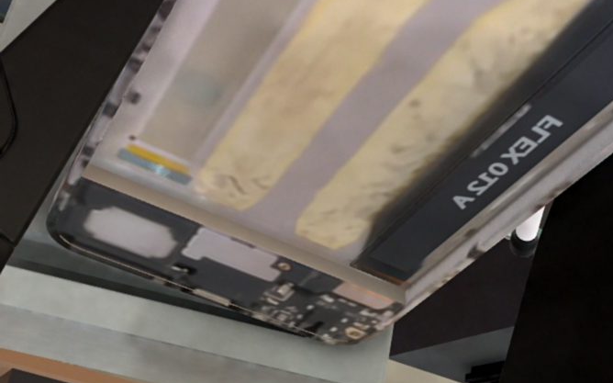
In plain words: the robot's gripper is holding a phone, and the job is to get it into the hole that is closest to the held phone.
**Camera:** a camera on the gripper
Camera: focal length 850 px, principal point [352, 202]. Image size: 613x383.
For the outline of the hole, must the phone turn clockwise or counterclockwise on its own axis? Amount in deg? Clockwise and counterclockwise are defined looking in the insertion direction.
Counterclockwise, 1 degree

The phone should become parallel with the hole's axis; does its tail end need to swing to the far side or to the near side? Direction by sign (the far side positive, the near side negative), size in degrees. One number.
-17

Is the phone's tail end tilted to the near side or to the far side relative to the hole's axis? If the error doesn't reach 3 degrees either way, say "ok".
Far side

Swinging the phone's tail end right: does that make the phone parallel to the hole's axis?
No

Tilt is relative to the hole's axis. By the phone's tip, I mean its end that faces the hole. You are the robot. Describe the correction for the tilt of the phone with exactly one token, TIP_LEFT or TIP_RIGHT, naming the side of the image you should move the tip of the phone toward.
TIP_RIGHT

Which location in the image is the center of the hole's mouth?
[163, 283]

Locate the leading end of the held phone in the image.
[207, 288]

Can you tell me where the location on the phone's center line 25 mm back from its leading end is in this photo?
[262, 224]

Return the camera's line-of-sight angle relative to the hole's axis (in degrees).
16 degrees

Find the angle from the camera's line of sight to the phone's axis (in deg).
36 degrees

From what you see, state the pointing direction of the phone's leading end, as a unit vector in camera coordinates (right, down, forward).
[-0.51, 0.52, 0.68]

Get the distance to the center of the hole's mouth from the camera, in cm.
17.9 cm

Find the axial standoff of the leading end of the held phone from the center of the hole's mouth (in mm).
6.4 mm

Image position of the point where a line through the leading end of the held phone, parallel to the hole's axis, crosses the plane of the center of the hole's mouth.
[204, 296]

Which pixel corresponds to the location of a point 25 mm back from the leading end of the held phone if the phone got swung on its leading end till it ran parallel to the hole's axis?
[225, 249]
